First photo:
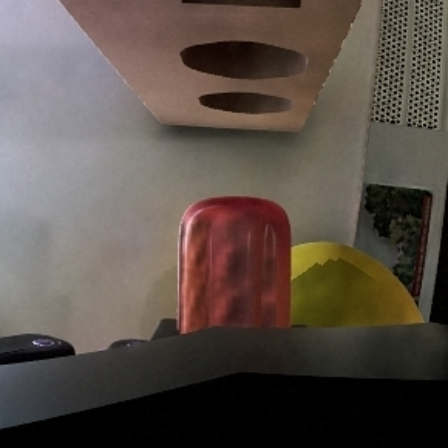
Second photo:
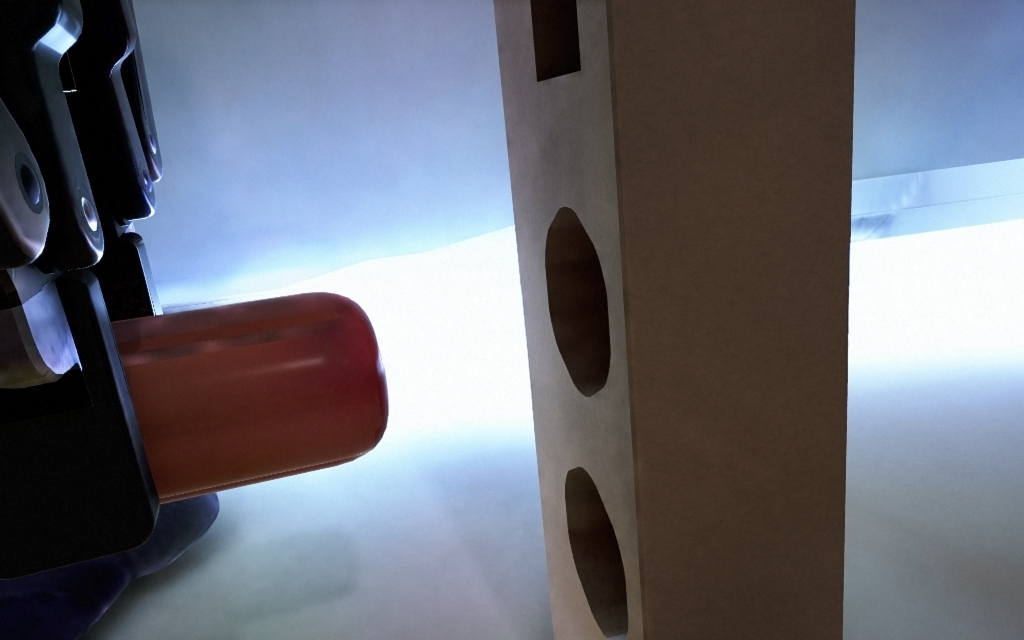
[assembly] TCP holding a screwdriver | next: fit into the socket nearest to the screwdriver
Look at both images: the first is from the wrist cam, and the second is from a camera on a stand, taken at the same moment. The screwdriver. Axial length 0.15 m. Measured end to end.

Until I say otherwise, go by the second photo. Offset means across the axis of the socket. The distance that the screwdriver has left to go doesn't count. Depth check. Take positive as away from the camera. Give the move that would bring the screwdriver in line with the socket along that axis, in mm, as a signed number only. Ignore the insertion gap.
-2

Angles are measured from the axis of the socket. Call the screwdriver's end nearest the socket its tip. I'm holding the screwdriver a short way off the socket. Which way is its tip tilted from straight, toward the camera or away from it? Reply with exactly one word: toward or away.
away

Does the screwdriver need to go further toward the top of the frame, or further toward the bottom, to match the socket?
Further toward the top

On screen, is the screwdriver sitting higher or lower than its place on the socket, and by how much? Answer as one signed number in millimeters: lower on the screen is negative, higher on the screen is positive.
-6 mm

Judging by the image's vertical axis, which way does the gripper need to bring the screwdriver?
Up
